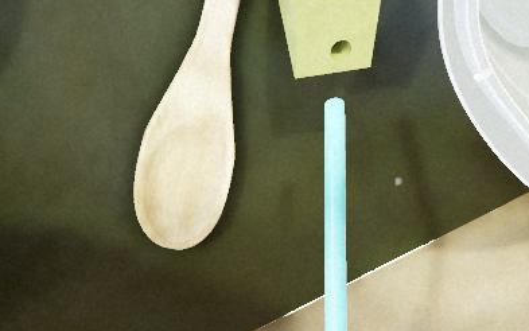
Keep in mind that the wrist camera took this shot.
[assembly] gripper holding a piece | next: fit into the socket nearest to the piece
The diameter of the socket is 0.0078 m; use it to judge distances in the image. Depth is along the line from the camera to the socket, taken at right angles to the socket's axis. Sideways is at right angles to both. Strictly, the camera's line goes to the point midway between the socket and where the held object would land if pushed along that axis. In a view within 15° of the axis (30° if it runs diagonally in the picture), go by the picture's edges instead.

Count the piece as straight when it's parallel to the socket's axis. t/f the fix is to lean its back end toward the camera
true

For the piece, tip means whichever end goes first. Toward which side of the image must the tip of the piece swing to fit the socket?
Left

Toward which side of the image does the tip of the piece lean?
Right

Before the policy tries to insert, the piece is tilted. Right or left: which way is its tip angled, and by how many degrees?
Right, 12 degrees

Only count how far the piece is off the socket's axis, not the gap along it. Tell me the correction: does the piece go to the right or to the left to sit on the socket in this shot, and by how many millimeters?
To the right, 6.6 millimeters
